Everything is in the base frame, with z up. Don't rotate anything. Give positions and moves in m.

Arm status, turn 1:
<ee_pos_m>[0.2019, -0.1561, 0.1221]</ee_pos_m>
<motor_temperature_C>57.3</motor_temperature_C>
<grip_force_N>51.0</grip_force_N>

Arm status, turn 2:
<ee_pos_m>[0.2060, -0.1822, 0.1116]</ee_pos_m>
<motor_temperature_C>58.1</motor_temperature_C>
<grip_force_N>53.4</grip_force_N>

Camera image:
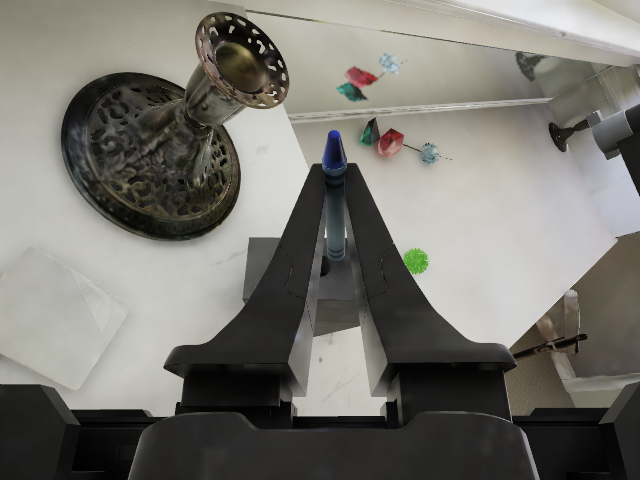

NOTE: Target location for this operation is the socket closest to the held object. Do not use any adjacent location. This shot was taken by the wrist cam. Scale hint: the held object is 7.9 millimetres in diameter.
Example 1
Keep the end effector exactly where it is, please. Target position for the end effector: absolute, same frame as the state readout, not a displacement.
[0.2060, -0.1822, 0.1116]
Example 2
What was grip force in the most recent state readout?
53.4 N
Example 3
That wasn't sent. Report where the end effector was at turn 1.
[0.2019, -0.1561, 0.1221]
